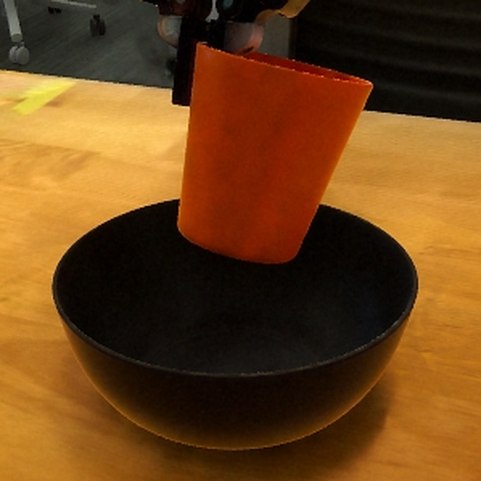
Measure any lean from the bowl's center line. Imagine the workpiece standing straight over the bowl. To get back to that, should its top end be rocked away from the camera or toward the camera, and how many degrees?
Toward the camera, 14.3 degrees.

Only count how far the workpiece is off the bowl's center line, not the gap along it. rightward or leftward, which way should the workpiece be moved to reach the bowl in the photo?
leftward

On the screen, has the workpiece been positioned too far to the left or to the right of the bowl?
It has been positioned too far to the right.

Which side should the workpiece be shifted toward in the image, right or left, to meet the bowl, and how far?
Left, 1.9 mm

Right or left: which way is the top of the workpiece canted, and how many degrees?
Right, 14.6 degrees
